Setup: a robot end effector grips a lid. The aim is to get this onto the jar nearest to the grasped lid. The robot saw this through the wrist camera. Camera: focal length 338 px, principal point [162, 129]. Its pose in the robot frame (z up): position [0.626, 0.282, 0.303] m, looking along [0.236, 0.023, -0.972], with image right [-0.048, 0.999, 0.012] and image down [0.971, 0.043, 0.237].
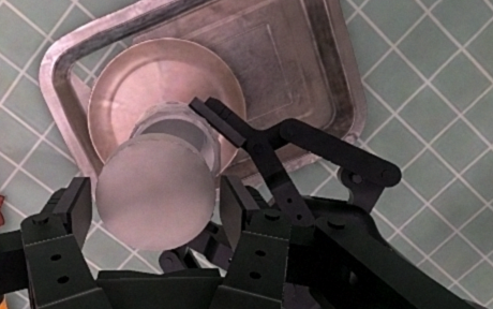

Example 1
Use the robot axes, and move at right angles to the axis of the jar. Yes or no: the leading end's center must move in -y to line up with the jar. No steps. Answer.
No
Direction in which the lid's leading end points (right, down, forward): [-0.03, -0.24, 0.97]

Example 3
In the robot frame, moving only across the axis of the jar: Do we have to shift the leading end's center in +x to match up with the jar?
No

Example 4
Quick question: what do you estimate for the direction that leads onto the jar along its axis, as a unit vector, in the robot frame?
[0.00, 0.00, -1.00]
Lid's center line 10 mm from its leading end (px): [159, 198]
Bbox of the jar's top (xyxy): [128, 115, 217, 199]

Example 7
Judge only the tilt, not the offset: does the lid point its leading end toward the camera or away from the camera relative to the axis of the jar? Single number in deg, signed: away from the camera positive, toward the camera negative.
0
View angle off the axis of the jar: 19°

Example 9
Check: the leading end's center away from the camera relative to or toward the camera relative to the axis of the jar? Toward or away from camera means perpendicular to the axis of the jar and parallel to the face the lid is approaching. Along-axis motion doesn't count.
Away

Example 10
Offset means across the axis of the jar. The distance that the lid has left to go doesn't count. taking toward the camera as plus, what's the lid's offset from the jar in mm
-9.4 mm
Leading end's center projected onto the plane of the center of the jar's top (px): [159, 177]

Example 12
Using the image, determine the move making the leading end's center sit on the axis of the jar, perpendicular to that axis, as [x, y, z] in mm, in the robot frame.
[-10.1, 6.4, 0.0]
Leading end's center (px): [159, 189]
